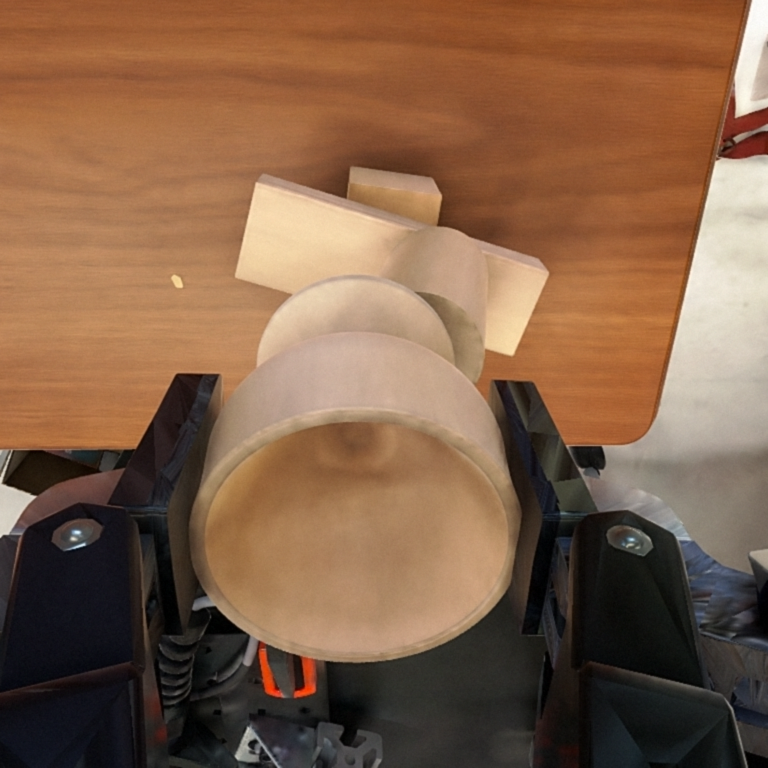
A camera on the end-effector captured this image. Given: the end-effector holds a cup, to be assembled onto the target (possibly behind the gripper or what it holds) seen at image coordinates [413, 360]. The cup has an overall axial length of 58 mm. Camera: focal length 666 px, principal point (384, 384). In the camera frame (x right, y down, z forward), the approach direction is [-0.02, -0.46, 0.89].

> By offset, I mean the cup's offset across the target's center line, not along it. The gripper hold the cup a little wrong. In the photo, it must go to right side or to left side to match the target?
Right side
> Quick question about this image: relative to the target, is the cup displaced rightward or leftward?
It's displaced leftward.
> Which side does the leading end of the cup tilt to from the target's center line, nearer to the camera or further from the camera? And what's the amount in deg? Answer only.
nearer, 1.2 degrees
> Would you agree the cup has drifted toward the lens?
Yes
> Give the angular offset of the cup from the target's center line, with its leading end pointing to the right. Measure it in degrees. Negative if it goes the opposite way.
-1.0
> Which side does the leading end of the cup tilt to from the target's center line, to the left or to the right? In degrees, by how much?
left, 1.0 degrees
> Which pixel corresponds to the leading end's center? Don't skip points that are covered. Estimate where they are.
(356, 364)
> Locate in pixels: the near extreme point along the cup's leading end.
(348, 272)
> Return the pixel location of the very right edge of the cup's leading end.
(452, 357)
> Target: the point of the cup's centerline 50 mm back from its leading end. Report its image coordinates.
(358, 516)
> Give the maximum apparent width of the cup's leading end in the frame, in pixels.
192 px
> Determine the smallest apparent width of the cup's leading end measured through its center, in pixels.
170 px
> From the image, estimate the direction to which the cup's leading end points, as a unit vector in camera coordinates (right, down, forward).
[-0.04, -0.48, 0.88]
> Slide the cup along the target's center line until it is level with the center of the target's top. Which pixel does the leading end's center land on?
(356, 360)
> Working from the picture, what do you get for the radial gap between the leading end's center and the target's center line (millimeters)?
12.2 mm
